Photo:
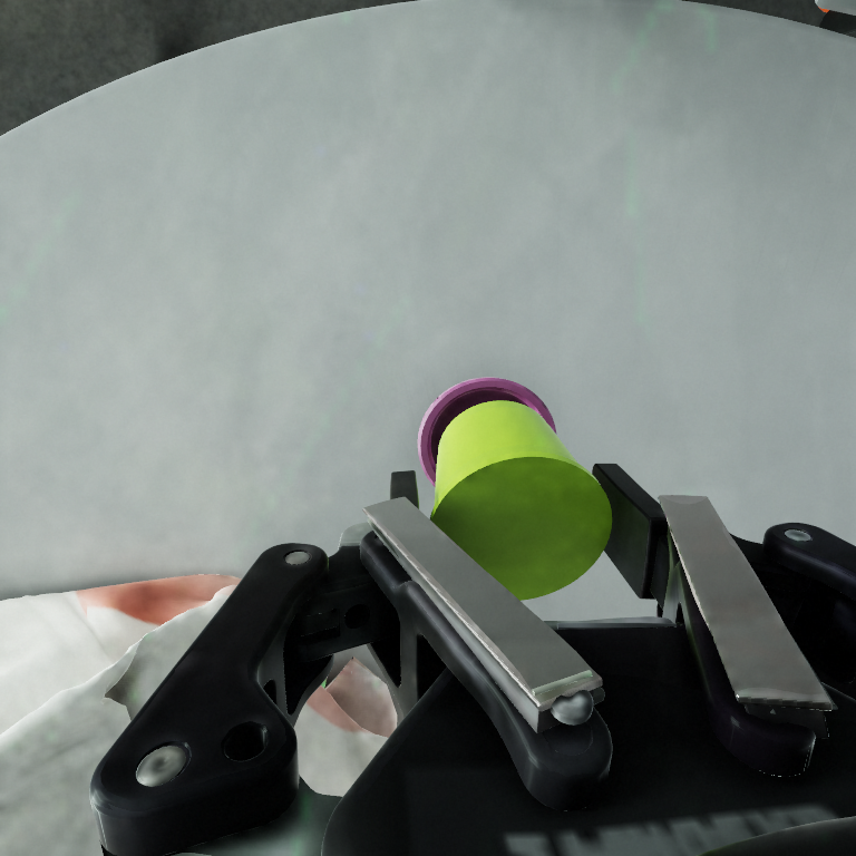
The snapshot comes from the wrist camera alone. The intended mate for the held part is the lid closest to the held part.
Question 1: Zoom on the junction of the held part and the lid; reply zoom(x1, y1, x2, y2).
zoom(330, 330, 600, 600)
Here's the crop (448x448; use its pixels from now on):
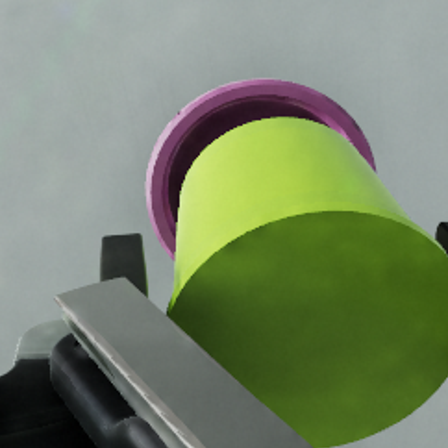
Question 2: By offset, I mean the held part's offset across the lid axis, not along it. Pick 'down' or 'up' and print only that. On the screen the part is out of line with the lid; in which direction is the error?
up
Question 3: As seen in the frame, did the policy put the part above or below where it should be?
Above
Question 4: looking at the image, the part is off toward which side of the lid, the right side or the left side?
the left side
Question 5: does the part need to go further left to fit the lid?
no
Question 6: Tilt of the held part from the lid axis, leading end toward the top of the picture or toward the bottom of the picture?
Up
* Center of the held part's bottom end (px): [273, 197]
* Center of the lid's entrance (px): [263, 189]
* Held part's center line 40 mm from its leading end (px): [319, 311]
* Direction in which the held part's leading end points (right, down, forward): [-0.08, -0.43, 0.90]
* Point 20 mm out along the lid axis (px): [280, 206]
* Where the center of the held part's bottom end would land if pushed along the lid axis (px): [258, 182]
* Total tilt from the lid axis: 17°
